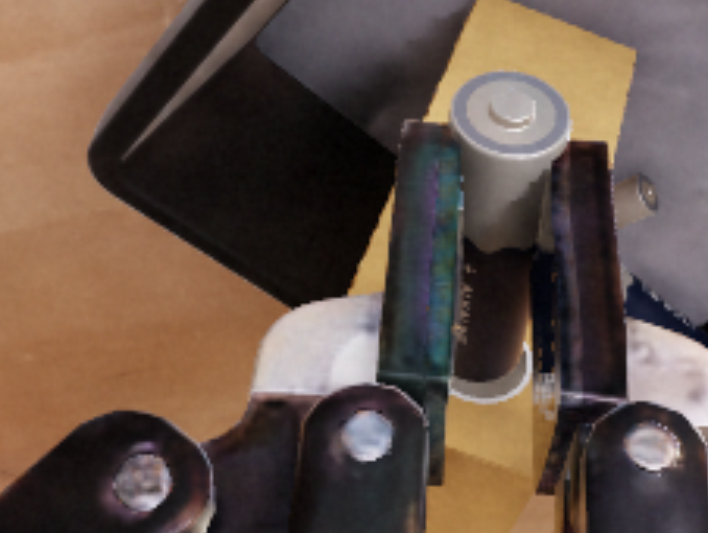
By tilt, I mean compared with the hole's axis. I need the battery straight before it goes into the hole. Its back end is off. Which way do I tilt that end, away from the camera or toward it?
Away from the camera.
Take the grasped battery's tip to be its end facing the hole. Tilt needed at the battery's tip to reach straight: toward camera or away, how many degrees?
Toward, 7°
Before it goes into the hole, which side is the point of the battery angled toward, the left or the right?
It's angled toward the right.
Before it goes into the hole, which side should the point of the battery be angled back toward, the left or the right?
It should be angled back toward the left.
